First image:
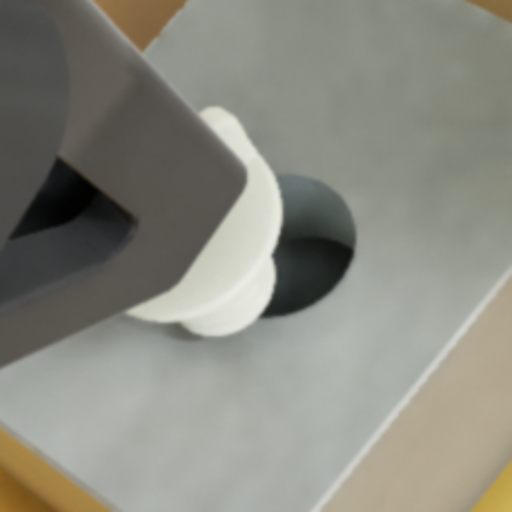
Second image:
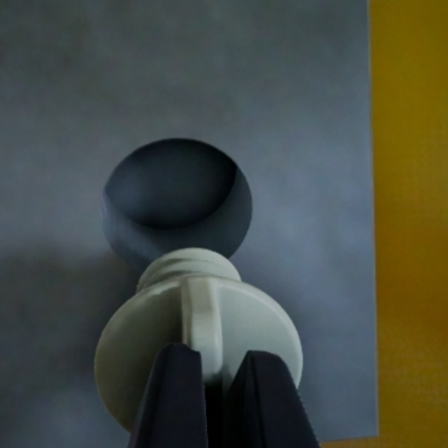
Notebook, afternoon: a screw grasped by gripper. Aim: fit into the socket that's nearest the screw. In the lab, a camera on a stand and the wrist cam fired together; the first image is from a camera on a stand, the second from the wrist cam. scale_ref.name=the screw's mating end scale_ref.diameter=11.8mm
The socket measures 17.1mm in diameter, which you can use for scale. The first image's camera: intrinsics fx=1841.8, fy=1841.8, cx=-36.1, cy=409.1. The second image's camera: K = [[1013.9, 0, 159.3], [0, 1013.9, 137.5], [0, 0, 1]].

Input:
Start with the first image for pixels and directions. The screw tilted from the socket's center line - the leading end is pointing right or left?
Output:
Right

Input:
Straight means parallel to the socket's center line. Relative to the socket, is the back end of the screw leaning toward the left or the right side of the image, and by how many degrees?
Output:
Toward the left side, 3.9 degrees

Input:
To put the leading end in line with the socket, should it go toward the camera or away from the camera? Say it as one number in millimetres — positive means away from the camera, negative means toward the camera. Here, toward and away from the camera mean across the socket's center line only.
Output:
4

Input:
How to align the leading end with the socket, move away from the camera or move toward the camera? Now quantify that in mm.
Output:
Away, 4 mm

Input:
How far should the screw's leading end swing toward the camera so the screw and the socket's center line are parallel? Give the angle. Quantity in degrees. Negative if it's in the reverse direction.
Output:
1.3

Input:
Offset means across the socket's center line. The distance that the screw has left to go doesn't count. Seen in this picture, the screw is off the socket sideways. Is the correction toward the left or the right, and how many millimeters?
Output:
Toward the right, 7 mm
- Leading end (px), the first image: (224, 288)
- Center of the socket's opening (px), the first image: (274, 244)
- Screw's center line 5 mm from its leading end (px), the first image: (210, 268)
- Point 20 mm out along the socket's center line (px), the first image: (231, 146)
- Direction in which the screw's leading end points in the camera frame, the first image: [0.41, 0.35, 0.84]
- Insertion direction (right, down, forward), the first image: [0.35, 0.40, 0.85]
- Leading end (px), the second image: (189, 287)
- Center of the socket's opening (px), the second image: (176, 210)
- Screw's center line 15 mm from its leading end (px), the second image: (200, 367)
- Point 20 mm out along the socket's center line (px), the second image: (191, 293)
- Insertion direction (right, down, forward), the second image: [-0.05, -0.32, 0.95]
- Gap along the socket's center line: 4 mm
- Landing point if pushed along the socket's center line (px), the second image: (187, 273)
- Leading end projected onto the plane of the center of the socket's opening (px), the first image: (232, 303)
